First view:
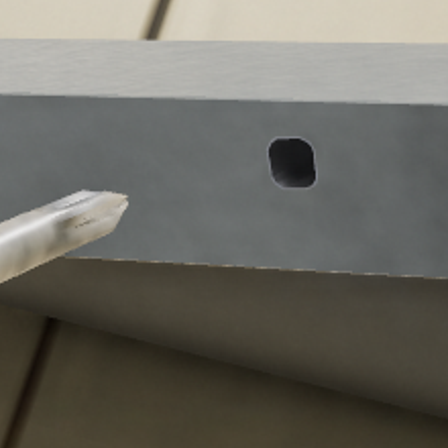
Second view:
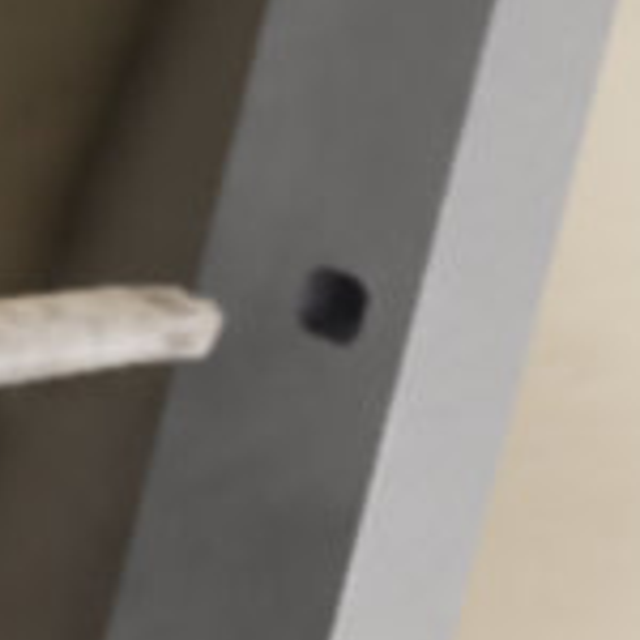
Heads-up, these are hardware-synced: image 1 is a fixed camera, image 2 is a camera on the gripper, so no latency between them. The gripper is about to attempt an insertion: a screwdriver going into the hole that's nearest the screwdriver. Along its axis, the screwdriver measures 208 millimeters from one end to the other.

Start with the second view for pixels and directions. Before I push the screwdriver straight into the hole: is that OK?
No. Shift the screwdriver 4.5 mm away from the viewer. Then slide it straight in.
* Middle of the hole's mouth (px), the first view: [292, 163]
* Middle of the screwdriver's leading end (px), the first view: [123, 200]
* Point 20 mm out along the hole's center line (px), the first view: [200, 209]
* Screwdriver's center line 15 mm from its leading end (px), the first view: [43, 235]
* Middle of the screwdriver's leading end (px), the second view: [215, 319]
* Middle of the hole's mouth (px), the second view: [332, 305]
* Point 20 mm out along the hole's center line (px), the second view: [229, 315]
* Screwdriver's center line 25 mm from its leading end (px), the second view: [61, 339]
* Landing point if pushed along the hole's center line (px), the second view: [380, 303]
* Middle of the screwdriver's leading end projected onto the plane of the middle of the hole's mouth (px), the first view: [275, 127]
